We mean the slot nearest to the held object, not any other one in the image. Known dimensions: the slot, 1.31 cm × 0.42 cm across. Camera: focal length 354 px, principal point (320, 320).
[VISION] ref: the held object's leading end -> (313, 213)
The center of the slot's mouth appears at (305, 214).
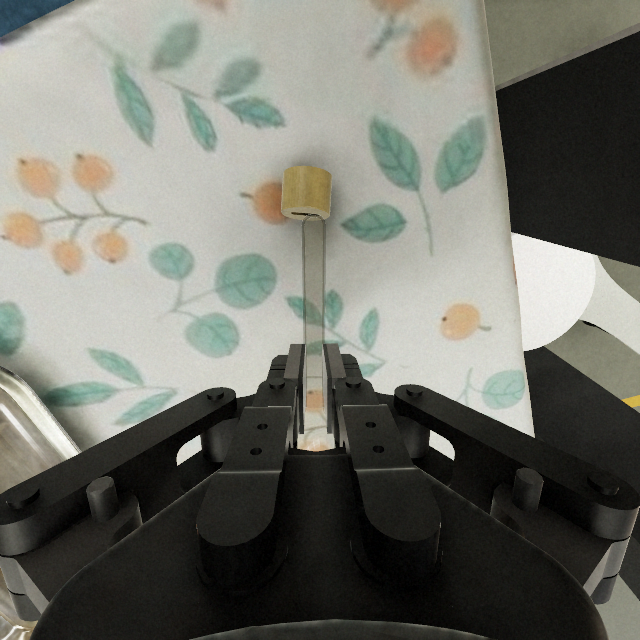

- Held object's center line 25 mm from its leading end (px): (314, 269)
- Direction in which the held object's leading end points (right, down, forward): [-0.01, -1.00, 0.00]
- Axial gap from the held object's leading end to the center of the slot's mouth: 0.7 mm
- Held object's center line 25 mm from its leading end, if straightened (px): (310, 269)
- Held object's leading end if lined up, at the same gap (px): (305, 215)

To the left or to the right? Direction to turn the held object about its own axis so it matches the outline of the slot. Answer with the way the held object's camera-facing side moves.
Right

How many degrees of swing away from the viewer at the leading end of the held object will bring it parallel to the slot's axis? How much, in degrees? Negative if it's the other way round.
-1

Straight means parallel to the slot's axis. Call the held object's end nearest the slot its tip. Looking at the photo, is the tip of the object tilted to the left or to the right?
To the left.

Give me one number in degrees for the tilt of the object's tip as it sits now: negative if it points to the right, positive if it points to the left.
+4°

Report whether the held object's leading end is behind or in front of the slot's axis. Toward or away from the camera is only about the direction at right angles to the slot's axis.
In front

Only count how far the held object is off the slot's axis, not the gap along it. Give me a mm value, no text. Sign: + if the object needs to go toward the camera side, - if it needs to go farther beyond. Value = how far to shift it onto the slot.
-4.3
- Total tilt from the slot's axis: 4°
